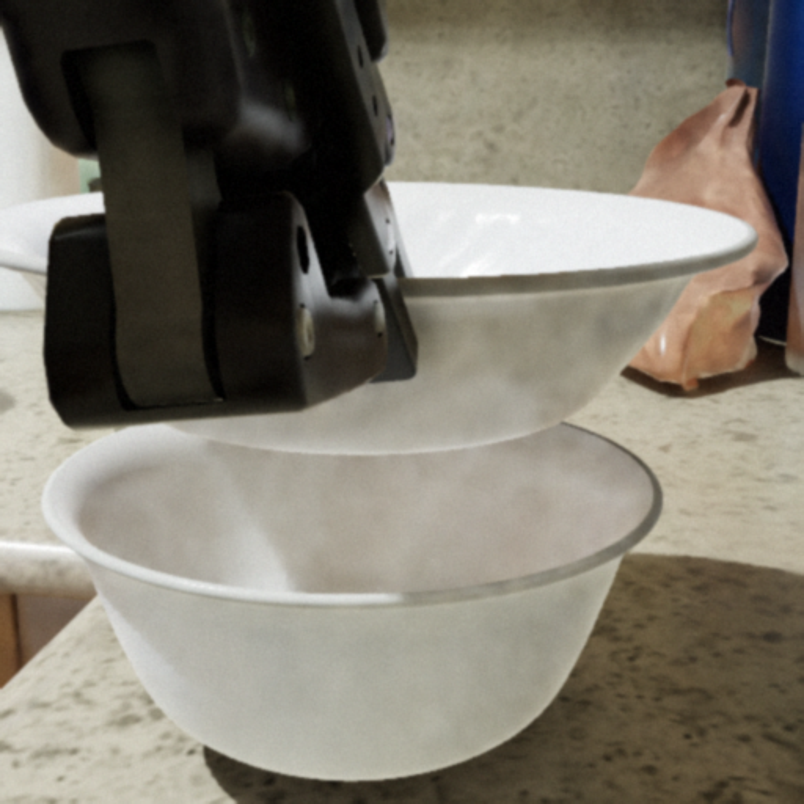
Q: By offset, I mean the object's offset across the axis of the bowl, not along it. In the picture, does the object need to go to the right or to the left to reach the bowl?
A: It needs to go to the left.

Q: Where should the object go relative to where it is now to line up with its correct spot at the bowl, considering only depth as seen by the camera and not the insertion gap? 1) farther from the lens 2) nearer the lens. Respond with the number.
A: 2

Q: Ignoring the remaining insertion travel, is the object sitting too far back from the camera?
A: Yes.
